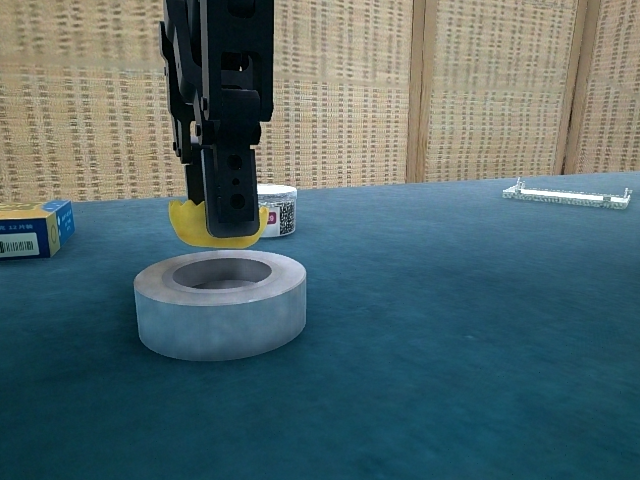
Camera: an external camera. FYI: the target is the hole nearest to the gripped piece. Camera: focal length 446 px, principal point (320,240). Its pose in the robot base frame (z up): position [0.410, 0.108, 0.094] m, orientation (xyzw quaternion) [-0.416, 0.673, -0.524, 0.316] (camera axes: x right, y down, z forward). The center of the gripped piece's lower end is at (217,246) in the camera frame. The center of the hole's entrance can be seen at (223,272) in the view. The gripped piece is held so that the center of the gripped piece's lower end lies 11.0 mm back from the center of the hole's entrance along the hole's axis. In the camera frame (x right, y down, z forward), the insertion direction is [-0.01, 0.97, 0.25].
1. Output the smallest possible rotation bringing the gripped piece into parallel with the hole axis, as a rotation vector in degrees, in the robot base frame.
[-9, -11, 0]

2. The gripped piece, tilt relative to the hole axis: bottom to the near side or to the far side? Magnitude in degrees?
Near side, 13 degrees

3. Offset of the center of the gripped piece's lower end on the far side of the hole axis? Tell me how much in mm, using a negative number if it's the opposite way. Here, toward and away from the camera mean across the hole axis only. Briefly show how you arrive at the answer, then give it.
Bottom at (217,246), hole at (223,272)
Gap along the axis ≈ 11.0 mm
Pushed straight in, it lands at (218,268)
Its miss has a component of 4.2 px to the far side
Scale that way ≈ 0.64 px/mm
Offset = 4.2 / 0.64 = 6.6 mm
Answer: +6.6

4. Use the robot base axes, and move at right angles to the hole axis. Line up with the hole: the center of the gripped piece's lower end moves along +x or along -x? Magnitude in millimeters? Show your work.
Move right ≈ 1.9 mm, along [-0.24, -0.97, 0.00]
Move to the far side ≈ -6.5 mm, along [0.97, -0.24, 0.00]
x: 1.9 × -0.24 + -6.5 × 0.97 = -6.8 mm
Answer: -x, 6.8 mm

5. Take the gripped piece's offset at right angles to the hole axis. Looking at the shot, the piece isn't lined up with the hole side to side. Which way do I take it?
Right

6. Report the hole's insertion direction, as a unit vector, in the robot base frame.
[0.00, 0.00, -1.00]

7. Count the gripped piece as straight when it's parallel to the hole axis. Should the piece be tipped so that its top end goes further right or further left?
left

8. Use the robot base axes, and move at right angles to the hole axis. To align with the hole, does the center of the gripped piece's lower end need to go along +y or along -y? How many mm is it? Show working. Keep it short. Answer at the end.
Move right ≈ 1.9 mm, along [-0.24, -0.97, 0.00]
Move to the far side ≈ -6.5 mm, along [0.97, -0.24, 0.00]
y: 1.9 × -0.97 + -6.5 × -0.24 = -0.3 mm
Answer: -y, 0.3 mm

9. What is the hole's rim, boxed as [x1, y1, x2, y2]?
[172, 258, 271, 289]

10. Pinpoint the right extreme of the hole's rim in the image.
(271,269)

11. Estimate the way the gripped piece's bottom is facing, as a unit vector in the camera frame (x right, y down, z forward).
[-0.06, 1.00, 0.00]

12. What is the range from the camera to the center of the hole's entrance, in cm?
22.0 cm

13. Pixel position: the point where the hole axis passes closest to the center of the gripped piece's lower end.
(222,250)
